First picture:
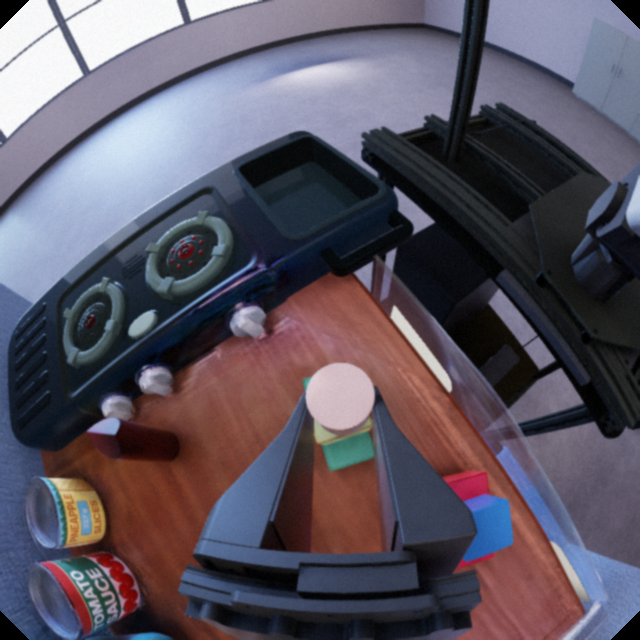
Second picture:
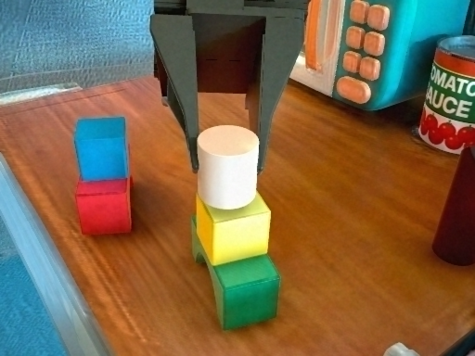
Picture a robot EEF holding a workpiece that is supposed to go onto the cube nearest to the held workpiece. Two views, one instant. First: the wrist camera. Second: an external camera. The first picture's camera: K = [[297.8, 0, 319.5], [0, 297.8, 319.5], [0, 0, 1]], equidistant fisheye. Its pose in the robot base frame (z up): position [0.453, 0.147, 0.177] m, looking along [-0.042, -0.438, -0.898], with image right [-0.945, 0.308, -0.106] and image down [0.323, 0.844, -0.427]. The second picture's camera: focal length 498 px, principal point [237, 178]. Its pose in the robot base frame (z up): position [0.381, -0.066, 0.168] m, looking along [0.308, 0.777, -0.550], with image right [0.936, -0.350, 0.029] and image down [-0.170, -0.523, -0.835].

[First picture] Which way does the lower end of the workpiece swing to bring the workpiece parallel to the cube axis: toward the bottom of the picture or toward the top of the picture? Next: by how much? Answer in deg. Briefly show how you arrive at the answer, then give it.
Lower end at [342, 407]
20 mm back along its center line: [341, 399]
If it were straight, that would be at [341, 400]
The difference has a component of 1.0 px toward the top of the picture
At about 2.21 px/mm, that's 1.0 / 2.21 = 0.5 mm
Its upper end leans asin(0.5 / 20) = 1° that way, so its lower end points toward the bottom of the picture
Final answer: up, 1°
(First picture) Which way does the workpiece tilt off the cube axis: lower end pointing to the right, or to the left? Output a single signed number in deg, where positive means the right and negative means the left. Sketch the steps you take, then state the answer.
Lower end at [342, 407]
20 mm back along its center line: [341, 399]
If it were straight, that would be at [341, 400]
The difference has a component of 0.0 px to the left
At about 2.27 px/mm, that's 0.0 / 2.27 = 0.0 mm
Its upper end leans asin(0.0 / 20) = 0° that way
Final answer: 0
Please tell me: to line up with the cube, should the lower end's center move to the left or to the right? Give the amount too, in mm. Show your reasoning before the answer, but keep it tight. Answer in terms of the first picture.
Lower end at [342, 407], cube at [336, 410]
Gap along the axis ≈ 5.8 mm
Pushed straight on, it lands at [342, 409]
Its miss has a component of 6.1 px to the right
Scale that way ≈ 1.91 px/mm
Offset = 6.1 / 1.91 = 3.2 mm
Final answer: left, 3.2 mm
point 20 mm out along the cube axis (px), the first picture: [334, 404]
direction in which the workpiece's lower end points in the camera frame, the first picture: [0.11, 0.45, 0.89]
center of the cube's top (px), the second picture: [233, 200]
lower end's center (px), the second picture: [226, 191]
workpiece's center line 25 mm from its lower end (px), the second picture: [227, 148]
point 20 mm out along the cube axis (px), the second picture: [234, 167]
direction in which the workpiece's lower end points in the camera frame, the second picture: [-0.03, 0.82, 0.57]
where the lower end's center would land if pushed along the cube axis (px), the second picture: [226, 201]
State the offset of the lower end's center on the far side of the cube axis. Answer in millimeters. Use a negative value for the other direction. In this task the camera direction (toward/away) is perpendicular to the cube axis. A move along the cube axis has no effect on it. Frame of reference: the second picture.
-0.6
